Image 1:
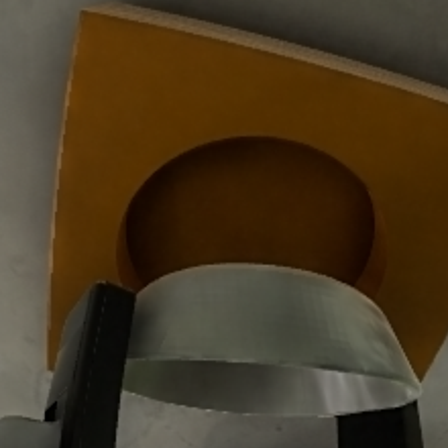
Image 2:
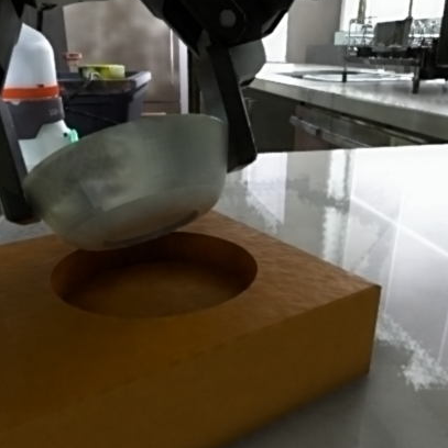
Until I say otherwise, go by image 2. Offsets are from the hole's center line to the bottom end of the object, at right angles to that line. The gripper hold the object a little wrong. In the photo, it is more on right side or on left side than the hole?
Left side
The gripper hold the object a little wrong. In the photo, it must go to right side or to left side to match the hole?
Right side
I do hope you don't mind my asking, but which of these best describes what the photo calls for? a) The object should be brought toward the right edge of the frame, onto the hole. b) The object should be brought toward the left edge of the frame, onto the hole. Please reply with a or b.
a
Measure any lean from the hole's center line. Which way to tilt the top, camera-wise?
Toward the camera.
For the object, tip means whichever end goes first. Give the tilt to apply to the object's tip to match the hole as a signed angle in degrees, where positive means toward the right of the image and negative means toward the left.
-16°
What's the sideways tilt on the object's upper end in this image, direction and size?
Left, 16°
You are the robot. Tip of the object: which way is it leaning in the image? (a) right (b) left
a
